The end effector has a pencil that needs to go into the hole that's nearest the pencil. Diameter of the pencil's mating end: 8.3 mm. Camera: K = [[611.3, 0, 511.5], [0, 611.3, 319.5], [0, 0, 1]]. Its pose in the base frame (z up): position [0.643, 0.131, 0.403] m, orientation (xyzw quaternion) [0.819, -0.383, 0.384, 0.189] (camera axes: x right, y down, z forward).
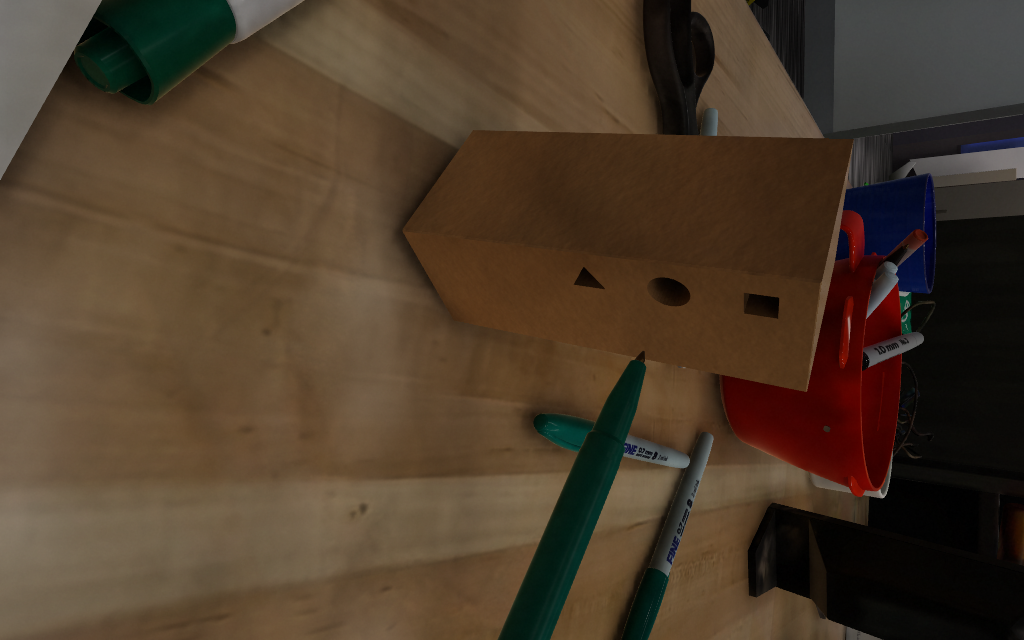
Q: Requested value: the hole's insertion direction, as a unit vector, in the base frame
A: [1.00, 0.00, 0.00]
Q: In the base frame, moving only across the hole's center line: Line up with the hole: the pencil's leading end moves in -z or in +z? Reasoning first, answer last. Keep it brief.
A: Move right ≈ 0.4 mm, along [0.00, -0.53, 0.85]
Move away from the camera ≈ 2.2 mm, along [0.00, -0.85, -0.53]
z: 0.4 × 0.85 + 2.2 × -0.53 = -0.8 mm
Final answer: -z
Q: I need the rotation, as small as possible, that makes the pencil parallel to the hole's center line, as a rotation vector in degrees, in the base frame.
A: [0, 4, -5]
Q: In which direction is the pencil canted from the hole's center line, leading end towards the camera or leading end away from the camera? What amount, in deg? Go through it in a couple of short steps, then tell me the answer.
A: If it were straight, the pencil would be seen about 59° from end-on
It's seen about 65° from end-on
Its tail end leans 65 - 59 = 6° away from the camera, so its leading end points towards the camera
Final answer: towards, 6°
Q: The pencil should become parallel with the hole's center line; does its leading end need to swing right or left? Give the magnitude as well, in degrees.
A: left, 1°
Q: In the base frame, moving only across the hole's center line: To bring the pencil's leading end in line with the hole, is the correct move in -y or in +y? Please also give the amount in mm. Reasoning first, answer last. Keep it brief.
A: Move right ≈ 0.4 mm, along [0.00, -0.53, 0.85]
Move away from the camera ≈ 2.2 mm, along [0.00, -0.85, -0.53]
y: 0.4 × -0.53 + 2.2 × -0.85 = -2.1 mm
Final answer: -y, 2.1 mm
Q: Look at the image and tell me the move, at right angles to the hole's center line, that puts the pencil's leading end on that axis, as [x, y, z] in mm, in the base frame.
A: [0.0, -2.1, -0.8]
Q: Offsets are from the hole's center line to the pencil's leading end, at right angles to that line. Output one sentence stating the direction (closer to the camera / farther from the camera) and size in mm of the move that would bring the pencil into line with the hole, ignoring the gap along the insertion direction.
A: Move it 2.2 mm farther from the camera.
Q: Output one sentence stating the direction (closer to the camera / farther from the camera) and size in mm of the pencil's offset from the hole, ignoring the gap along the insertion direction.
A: The pencil is 2.2 mm closer to the camera.
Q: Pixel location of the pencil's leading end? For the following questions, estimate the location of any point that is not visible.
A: [643, 351]
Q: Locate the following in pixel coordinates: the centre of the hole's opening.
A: [668, 292]
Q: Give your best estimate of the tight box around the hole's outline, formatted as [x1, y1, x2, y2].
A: [647, 277, 690, 306]
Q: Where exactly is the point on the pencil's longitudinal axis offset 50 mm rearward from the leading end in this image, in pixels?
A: [547, 582]
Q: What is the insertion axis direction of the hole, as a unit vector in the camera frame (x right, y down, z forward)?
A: [0.41, -0.77, 0.48]
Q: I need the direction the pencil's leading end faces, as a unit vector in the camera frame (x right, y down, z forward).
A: [0.43, -0.82, 0.38]
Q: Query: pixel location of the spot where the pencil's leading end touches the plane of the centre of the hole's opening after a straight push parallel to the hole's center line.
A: [668, 286]
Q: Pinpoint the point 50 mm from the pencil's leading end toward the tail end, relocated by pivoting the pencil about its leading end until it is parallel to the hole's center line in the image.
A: [554, 581]
